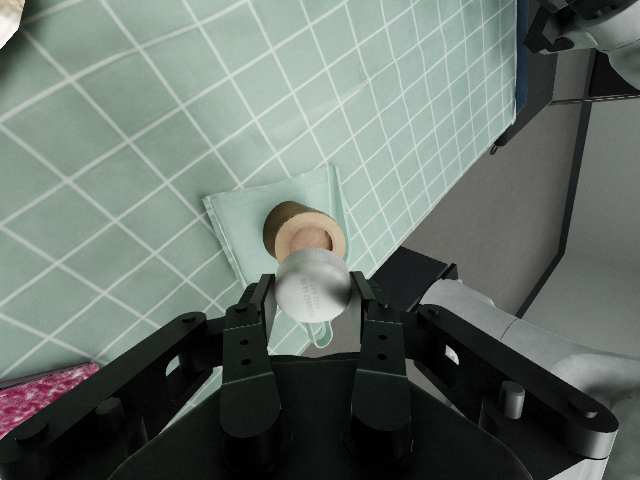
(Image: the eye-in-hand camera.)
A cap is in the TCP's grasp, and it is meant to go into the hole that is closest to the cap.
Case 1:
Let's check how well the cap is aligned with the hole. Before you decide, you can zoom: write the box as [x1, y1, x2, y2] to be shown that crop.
[220, 150, 400, 330]
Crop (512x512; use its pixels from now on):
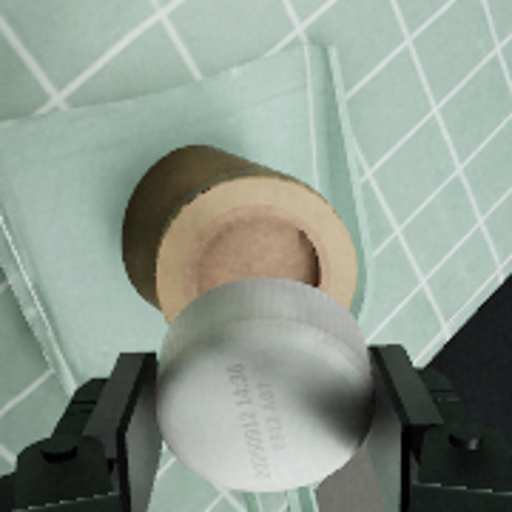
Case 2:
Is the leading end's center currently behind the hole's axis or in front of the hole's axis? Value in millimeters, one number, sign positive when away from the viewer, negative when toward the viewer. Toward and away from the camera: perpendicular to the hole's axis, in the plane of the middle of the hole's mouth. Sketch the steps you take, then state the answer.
Leading end at (264, 363), hole at (257, 276)
Gap along the axis ≈ 102.2 mm
Pushed straight in, it lands at (237, 235)
Its miss has a component of 44.7 px toward the viewer
Scale that way ≈ 2.93 px/mm
Offset = 44.7 / 2.93 = 15.3 mm
So: -15.3
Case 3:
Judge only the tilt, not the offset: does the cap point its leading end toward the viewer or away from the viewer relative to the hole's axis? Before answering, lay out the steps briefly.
If it were straight, the cap would be seen about 24° from end-on
It's seen about 39° from end-on
Its tail end leans 39 - 24 = 15° away from the viewer, so its leading end points toward the viewer
So: toward
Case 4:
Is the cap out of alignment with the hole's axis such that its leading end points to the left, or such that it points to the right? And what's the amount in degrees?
right, 7°
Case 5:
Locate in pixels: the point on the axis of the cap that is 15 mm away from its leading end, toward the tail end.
(265, 415)
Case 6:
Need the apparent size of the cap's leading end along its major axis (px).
208 px
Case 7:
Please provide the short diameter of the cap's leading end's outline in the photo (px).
163 px
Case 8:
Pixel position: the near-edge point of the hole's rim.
(242, 215)
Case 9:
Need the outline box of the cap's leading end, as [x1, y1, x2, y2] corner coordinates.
[159, 276, 367, 439]
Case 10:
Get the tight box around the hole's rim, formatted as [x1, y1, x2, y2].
[192, 214, 320, 337]
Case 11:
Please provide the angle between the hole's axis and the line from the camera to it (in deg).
18°
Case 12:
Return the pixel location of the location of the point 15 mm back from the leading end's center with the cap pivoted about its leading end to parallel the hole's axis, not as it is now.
(271, 396)
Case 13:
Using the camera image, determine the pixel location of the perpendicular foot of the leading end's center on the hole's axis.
(294, 426)
